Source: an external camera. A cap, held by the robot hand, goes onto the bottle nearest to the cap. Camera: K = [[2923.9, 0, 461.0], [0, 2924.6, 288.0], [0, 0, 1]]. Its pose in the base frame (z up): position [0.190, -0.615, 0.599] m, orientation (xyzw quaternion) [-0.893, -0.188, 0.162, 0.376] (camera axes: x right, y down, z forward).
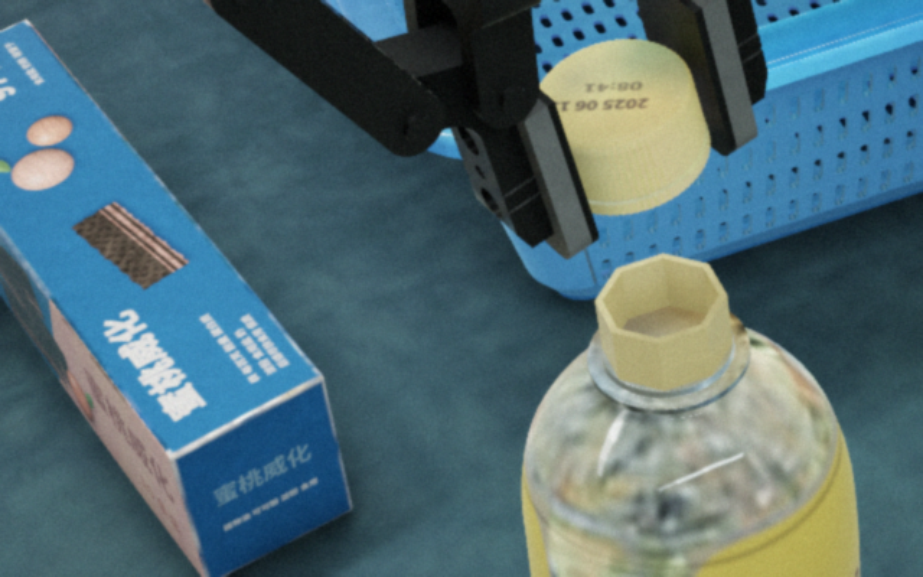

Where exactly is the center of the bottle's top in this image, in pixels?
(660, 297)
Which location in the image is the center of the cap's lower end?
(629, 156)
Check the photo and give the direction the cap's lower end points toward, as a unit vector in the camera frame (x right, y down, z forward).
[0.25, 0.67, 0.70]
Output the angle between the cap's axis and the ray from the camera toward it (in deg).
47
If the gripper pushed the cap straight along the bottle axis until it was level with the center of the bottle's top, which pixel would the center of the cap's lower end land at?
(648, 292)
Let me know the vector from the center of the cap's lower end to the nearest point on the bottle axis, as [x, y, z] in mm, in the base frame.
[2.8, -0.7, 0.0]
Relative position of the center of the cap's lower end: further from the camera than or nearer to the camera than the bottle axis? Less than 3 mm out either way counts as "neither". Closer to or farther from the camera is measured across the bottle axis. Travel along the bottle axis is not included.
neither
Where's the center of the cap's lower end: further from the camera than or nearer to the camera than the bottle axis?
Further
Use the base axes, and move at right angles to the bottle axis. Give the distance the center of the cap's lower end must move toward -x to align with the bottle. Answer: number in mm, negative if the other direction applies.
-3
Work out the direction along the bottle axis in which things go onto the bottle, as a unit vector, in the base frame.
[0.00, 0.00, -1.00]
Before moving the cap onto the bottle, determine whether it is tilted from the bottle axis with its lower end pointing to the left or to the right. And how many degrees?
6° right
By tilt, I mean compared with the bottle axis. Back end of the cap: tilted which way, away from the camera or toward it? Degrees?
Toward the camera, 3°
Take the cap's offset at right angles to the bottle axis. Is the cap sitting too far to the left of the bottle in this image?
Yes
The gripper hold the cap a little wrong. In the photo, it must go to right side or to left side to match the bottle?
Right side
